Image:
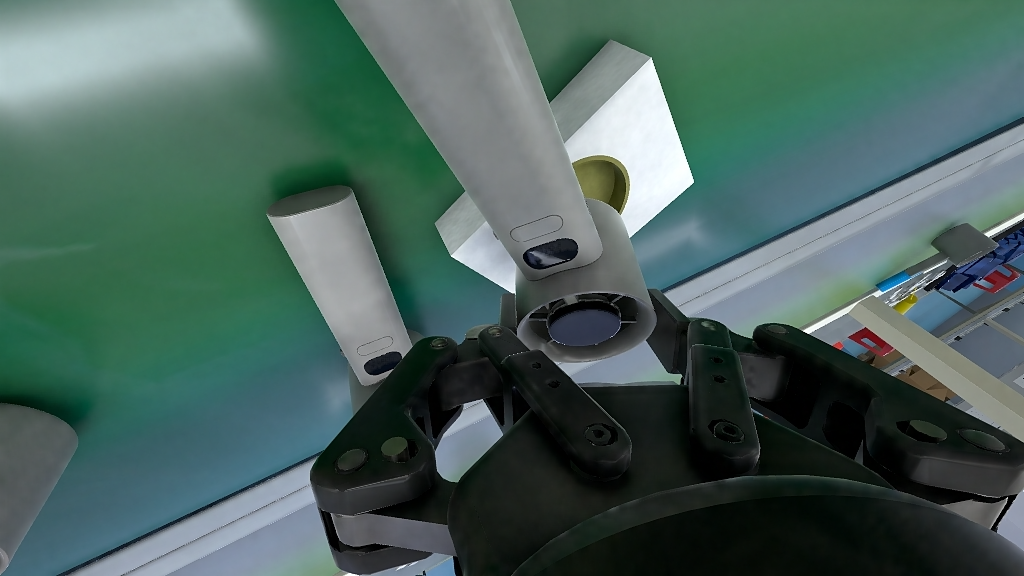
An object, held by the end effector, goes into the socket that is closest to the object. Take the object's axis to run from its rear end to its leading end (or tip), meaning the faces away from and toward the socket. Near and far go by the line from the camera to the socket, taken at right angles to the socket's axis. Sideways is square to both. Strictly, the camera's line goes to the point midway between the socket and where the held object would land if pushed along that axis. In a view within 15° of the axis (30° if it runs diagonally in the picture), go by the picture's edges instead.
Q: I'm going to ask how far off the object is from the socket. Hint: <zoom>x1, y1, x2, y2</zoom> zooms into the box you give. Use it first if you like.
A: <zoom>380, 60, 700, 380</zoom>
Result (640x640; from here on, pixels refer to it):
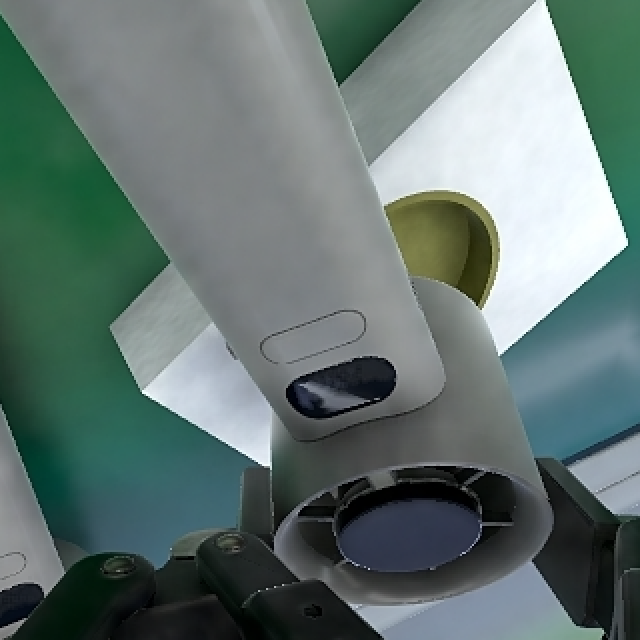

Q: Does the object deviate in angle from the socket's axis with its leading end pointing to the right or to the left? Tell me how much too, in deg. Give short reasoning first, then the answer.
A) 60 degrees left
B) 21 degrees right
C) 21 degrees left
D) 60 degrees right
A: Leading end at [378, 359]
50 mm back along its center line: [407, 529]
If it were straight, that would be at [498, 500]
The difference has a component of 84.9 px to the left
At about 4.78 px/mm, that's 84.9 / 4.78 = 17.8 mm
Its rear end leans asin(17.8 / 50) = 21° that way, so its leading end points to the right
Final answer: B
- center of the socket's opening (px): [399, 302]
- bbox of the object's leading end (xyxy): [269, 272, 490, 429]
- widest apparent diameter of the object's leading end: 222 px
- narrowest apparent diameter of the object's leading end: 153 px
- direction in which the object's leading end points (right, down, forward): [-0.03, -0.79, 0.61]
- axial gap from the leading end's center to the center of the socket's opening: 14.8 mm
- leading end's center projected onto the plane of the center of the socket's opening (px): [350, 326]
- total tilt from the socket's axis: 23 degrees
